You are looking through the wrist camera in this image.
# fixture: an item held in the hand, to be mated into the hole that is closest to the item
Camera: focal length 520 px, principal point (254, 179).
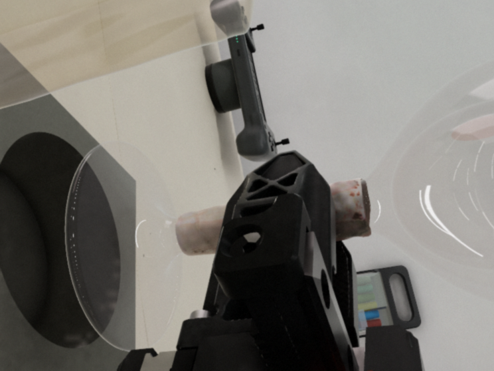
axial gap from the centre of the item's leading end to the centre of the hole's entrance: 21.2 mm
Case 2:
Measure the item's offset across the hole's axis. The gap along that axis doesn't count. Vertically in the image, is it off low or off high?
Low
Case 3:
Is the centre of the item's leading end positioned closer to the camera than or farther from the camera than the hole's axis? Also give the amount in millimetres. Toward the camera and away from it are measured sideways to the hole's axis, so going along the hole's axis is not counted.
farther, 0.8 mm
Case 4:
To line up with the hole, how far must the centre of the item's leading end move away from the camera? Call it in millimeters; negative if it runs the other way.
-0.8
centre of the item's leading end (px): (131, 243)
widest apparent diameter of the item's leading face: 211 px
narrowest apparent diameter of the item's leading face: 112 px
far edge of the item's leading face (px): (175, 231)
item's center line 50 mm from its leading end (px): (275, 220)
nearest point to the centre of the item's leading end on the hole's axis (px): (125, 222)
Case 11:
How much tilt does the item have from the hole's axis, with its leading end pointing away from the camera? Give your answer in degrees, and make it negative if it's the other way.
6.0
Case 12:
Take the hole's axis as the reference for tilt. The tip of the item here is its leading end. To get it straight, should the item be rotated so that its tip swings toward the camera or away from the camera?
Toward the camera
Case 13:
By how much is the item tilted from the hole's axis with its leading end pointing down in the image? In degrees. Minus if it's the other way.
-3.6
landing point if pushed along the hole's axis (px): (73, 256)
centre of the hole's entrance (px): (68, 236)
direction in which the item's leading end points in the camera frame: [-0.94, 0.17, 0.28]
